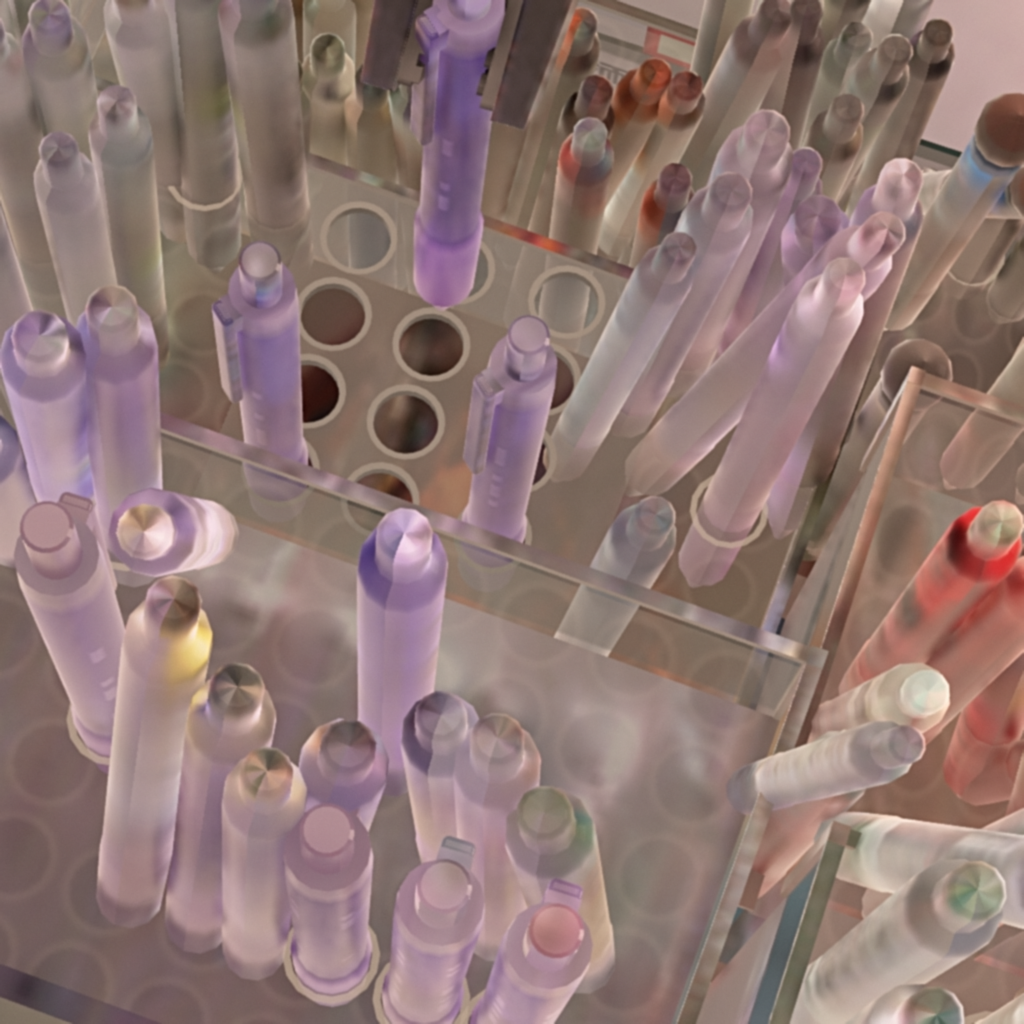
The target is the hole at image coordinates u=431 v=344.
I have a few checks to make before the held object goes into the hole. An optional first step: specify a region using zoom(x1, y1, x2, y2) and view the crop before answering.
zoom(330, 220, 530, 420)
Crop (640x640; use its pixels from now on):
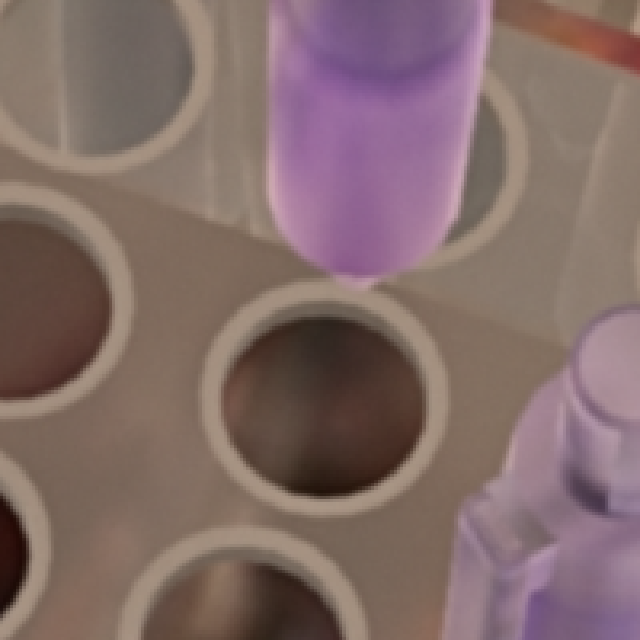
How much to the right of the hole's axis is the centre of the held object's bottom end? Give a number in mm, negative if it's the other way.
1.2
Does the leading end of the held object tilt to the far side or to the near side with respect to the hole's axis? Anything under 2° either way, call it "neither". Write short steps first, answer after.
If it were straight, the held object would be seen about 19° from end-on
It's seen about 18° from end-on
Its top leans 19 - 18 = 1° to the near side, so its leading end points to the far side
Answer: neither
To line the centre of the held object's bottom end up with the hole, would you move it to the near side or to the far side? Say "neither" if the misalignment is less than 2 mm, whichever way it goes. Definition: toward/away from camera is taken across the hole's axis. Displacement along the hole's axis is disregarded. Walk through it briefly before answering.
Leading end at (355, 280), hole at (324, 397)
Gap along the axis ≈ 4.9 mm
Pushed straight in, it lands at (353, 308)
Its miss has a component of 91.7 px to the far side
Scale that way ≈ 17.19 px/mm
Offset = 91.7 / 17.19 = 5.3 mm
Answer: Near side
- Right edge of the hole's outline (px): (429, 406)
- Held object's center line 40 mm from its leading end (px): (378, 36)
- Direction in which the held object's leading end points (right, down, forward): [-0.05, 0.25, 0.97]
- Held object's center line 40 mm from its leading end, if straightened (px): (377, 32)
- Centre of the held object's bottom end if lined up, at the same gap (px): (326, 370)
